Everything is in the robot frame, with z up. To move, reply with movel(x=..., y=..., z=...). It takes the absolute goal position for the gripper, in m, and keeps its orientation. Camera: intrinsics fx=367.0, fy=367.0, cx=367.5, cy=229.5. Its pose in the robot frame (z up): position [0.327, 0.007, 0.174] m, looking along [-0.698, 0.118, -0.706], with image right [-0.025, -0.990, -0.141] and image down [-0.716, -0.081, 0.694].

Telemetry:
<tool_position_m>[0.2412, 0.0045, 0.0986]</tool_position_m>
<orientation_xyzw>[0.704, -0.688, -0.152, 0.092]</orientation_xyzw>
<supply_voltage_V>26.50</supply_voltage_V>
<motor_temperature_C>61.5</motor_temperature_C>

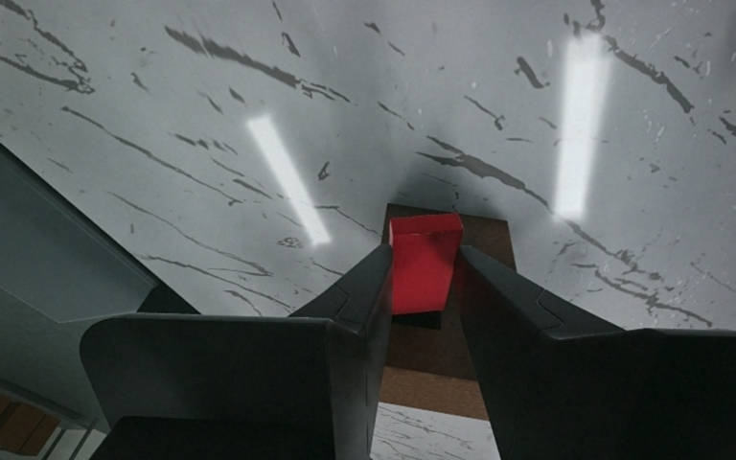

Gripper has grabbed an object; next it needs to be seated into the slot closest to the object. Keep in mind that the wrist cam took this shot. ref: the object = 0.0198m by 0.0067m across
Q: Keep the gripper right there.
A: movel(x=0.2412, y=0.0045, z=0.0986)

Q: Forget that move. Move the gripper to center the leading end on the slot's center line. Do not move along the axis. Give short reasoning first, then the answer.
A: Now at [0.2412, 0.0045, 0.0986]
Move by [0.0000, 0.0000, 0.0006]
x: 0.2412 + 0.0000 = 0.2412
y: 0.0045 + 0.0000 = 0.0045
z: 0.0986 + 0.0006 = 0.0992
=> movel(x=0.2412, y=0.0045, z=0.0992)
